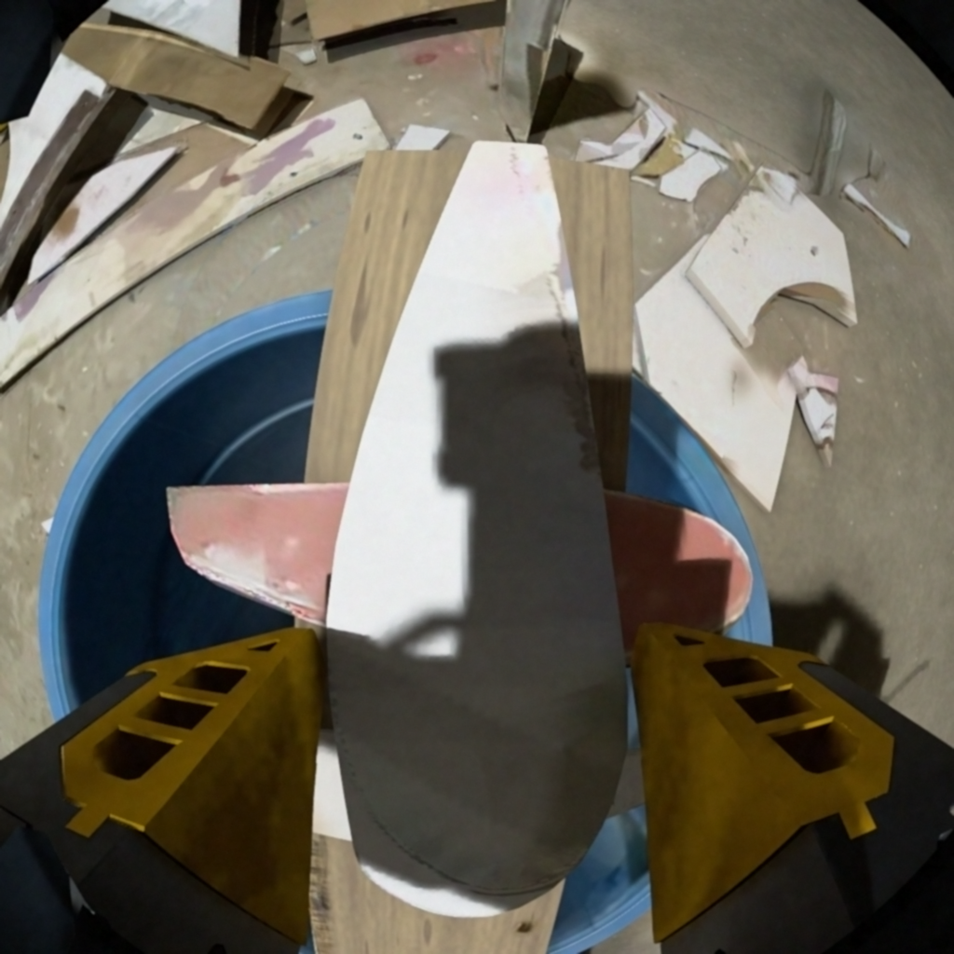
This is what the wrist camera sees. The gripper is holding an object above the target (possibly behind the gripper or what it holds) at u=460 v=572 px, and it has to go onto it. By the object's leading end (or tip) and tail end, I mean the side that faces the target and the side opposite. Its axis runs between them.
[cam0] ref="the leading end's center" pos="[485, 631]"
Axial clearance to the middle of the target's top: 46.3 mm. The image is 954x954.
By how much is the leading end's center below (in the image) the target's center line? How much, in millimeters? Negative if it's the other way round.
5.6

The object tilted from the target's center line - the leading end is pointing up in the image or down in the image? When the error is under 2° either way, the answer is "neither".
Up

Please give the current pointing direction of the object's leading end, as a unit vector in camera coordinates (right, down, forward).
[0.01, -0.10, 0.99]

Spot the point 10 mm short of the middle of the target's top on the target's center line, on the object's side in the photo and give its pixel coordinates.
[461, 577]

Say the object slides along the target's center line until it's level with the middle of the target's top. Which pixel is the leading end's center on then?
[475, 591]

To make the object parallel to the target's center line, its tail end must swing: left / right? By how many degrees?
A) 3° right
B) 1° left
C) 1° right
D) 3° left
A

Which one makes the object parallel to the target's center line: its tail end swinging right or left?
Right

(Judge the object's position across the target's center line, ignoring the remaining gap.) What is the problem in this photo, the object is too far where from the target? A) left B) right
B

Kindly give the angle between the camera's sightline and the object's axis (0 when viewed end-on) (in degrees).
24°
